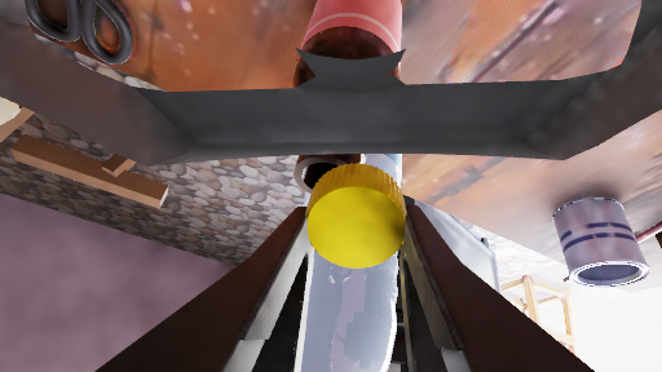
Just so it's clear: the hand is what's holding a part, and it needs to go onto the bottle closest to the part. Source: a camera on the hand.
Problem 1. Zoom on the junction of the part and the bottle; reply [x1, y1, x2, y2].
[230, 80, 460, 310]
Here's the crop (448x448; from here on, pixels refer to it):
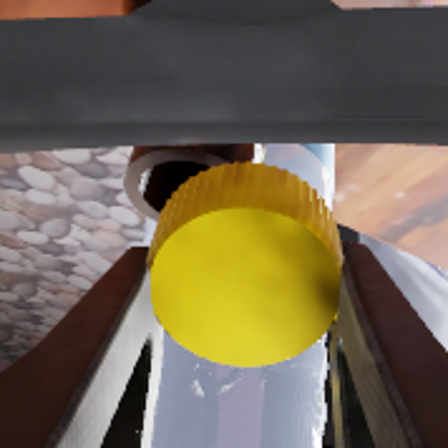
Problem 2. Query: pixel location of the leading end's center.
[245, 245]
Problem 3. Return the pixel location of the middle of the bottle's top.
[188, 193]
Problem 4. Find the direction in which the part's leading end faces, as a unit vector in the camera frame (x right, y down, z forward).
[0.09, -0.46, 0.89]
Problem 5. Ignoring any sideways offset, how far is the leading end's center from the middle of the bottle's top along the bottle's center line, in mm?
13.5 mm
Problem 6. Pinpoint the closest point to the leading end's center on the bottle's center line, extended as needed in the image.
[177, 252]
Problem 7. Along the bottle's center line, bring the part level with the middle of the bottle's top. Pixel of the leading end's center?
[253, 184]
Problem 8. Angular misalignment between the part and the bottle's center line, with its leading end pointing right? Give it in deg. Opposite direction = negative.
-1
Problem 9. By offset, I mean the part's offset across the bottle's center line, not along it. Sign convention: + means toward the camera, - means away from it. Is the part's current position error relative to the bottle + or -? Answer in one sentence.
The error is +.
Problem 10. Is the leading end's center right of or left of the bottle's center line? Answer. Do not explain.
Right
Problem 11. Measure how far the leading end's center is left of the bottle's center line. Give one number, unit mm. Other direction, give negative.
-11.5
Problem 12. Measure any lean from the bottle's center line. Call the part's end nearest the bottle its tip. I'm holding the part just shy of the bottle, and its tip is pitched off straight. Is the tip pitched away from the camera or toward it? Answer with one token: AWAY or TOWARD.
AWAY
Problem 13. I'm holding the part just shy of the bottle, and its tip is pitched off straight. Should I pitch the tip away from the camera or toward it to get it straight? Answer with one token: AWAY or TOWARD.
TOWARD
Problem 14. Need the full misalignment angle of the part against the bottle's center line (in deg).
26
